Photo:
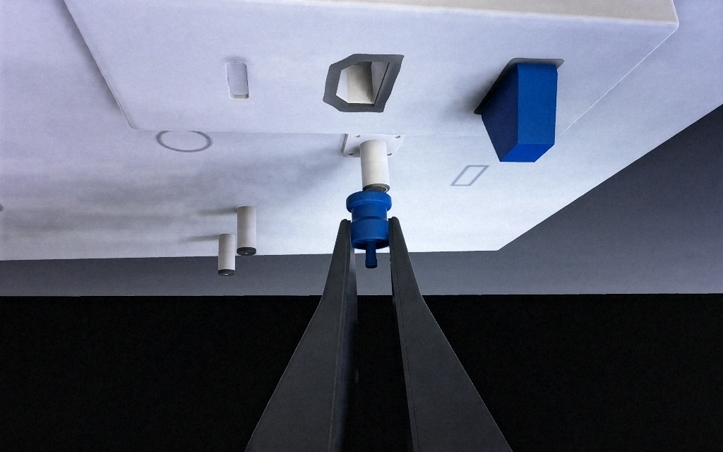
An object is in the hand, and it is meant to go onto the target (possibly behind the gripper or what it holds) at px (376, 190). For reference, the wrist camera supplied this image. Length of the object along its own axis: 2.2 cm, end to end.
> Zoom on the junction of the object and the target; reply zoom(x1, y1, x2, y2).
zoom(270, 170, 410, 310)
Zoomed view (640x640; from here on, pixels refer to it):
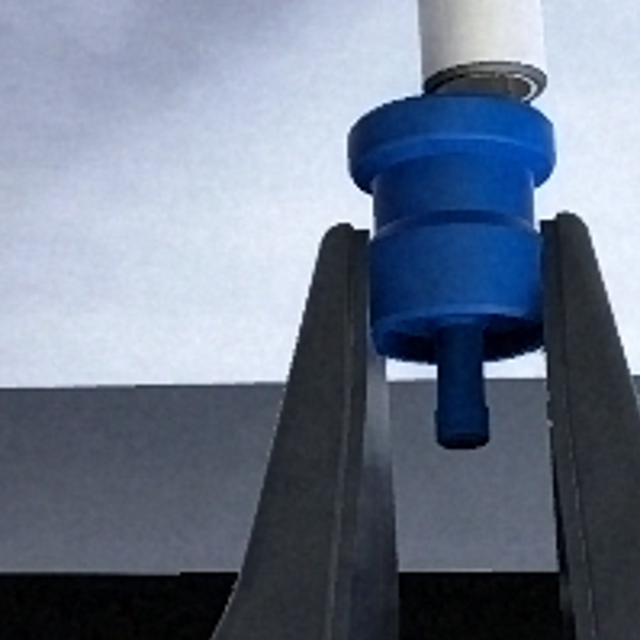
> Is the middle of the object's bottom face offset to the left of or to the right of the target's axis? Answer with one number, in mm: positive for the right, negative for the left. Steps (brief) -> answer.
Leading end at (450, 129), target at (485, 92)
Gap along the axis ≈ 1.7 mm
Pushed straight on, it lands at (449, 104)
Its miss has a component of 37.1 px to the left
Scale that way ≈ 14.9 px/mm
Offset = 37.1 / 14.9 = 2.5 mm
Answer: -2.5
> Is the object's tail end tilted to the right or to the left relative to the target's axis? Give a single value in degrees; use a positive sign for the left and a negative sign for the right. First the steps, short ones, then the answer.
Leading end at (450, 129)
20 mm back along its center line: (462, 418)
If it were straight, that would be at (471, 419)
The difference has a component of 8.6 px to the left
At about 15.44 px/mm, that's 8.6 / 15.44 = 0.6 mm
Its tail end leans asin(0.6 / 20) = 2° that way, so its leading end points to the right
Answer: +2
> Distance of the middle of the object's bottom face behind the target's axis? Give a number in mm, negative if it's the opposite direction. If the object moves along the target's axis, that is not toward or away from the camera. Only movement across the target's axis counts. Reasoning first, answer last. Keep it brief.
Leading end at (450, 129), target at (485, 92)
Gap along the axis ≈ 1.7 mm
Pushed straight on, it lands at (449, 104)
Its miss has a component of 9.6 px away from the viewer
Scale that way ≈ 5.33 px/mm
Offset = 9.6 / 5.33 = 1.8 mm
Answer: +1.8
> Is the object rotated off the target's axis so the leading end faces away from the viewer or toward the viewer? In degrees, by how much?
Away, 1°
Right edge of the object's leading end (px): (554, 124)
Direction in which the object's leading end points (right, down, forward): [-0.03, -0.95, 0.32]
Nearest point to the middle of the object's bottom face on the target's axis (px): (487, 116)
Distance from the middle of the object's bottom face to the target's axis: 3.1 mm
